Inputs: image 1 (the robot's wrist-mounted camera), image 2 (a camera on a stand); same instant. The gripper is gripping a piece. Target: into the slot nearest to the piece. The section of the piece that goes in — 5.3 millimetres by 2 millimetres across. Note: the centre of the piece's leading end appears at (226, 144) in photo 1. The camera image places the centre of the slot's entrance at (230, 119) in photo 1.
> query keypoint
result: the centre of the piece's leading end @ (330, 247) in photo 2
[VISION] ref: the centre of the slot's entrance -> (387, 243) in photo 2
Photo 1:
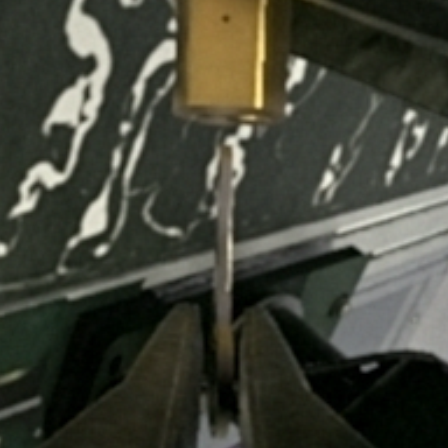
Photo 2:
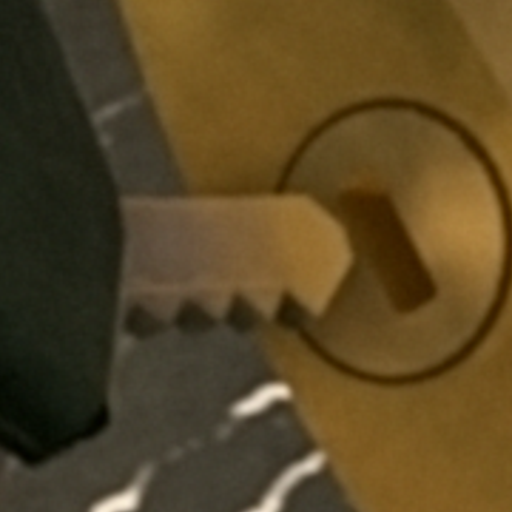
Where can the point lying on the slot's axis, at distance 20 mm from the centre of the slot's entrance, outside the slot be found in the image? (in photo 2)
(116, 280)

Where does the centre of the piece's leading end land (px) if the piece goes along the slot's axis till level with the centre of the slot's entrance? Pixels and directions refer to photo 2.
(375, 241)

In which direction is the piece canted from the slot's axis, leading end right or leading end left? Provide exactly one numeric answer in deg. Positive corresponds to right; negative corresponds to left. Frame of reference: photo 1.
-0.6

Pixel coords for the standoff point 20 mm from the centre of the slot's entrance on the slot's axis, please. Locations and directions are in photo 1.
(224, 260)

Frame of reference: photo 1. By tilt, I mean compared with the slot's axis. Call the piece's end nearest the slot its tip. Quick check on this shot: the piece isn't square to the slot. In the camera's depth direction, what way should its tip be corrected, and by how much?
Toward the camera, 2.5°

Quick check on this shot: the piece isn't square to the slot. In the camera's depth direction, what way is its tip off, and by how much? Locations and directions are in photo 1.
Away from the camera, 2.5°

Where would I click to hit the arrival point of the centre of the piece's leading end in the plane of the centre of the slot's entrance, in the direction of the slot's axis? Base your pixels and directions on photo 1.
(227, 119)

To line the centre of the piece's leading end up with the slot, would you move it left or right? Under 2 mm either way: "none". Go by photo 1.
none

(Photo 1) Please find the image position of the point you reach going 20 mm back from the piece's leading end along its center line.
(221, 286)

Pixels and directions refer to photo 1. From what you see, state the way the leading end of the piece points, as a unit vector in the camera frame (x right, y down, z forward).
[0.03, -1.00, -0.06]

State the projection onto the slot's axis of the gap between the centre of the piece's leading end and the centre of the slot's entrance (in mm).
3.6

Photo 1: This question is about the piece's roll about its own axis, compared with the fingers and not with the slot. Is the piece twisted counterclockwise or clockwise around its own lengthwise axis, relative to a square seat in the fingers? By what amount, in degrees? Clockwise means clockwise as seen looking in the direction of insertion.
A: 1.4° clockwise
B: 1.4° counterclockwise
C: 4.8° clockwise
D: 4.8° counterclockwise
C

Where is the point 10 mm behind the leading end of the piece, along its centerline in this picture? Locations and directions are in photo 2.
(194, 254)

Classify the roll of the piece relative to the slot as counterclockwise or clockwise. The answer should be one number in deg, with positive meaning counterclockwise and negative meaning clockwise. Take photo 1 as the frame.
-7.1

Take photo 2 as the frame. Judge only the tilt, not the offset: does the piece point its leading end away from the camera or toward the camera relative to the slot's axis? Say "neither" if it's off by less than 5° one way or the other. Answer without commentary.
neither
